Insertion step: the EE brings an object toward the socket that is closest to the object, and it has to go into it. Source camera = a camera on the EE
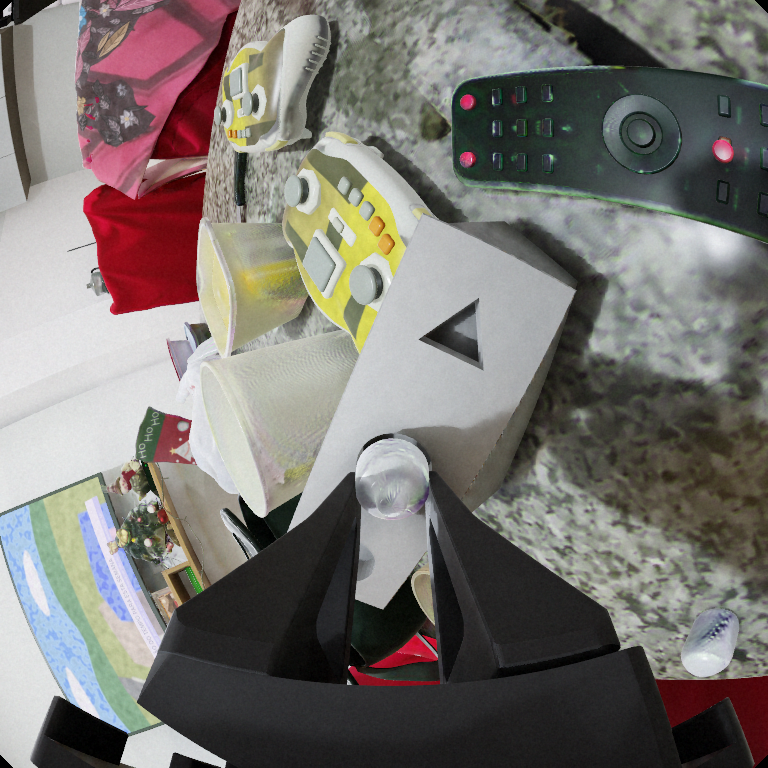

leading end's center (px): (392, 469)
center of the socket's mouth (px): (393, 468)
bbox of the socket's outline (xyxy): [356, 433, 431, 499]
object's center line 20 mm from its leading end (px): (391, 504)
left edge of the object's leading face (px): (357, 463)
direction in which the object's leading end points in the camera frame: [0.03, -0.26, 0.96]
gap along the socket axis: 6 mm
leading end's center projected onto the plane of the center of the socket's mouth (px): (394, 461)
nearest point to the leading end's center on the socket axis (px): (391, 476)
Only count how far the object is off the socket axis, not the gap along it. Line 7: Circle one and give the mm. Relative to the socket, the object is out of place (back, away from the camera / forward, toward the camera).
Forward, toward the camera, 3 mm
